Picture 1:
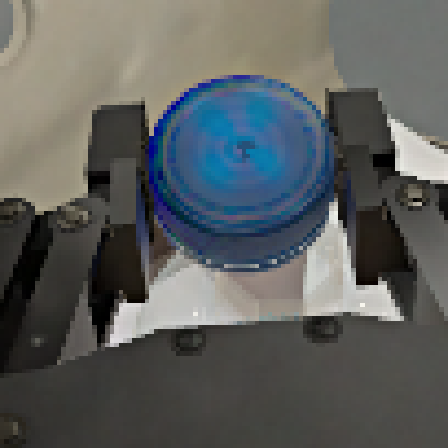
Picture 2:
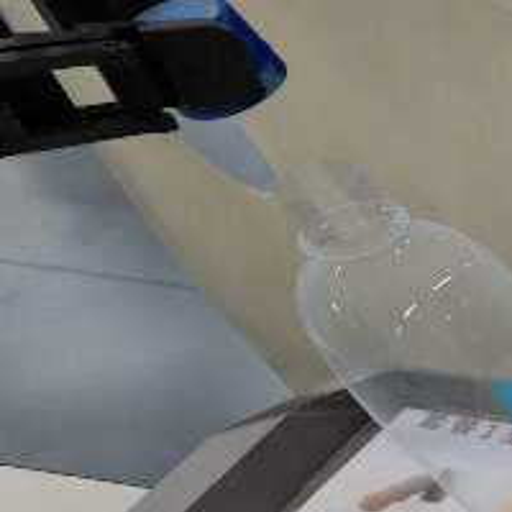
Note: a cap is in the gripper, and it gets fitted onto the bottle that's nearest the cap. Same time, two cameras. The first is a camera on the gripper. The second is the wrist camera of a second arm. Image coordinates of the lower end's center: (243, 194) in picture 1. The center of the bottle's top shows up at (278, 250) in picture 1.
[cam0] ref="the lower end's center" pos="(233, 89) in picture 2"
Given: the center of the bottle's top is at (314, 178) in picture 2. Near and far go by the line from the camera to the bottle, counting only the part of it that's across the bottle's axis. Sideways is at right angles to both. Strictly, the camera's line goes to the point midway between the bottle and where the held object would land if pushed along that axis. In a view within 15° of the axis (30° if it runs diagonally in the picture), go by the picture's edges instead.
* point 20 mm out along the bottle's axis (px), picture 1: (279, 194)
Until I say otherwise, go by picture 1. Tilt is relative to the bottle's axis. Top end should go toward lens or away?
away
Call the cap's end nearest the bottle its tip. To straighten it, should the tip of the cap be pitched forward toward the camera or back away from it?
The tip should be pitched forward toward the camera.
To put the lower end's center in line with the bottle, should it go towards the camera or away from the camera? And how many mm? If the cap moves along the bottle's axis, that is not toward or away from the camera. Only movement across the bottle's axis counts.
2 mm away
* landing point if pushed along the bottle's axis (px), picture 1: (244, 259)
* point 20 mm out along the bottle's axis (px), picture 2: (257, 107)
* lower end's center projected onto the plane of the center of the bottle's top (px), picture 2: (300, 172)
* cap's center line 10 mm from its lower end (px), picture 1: (242, 168)
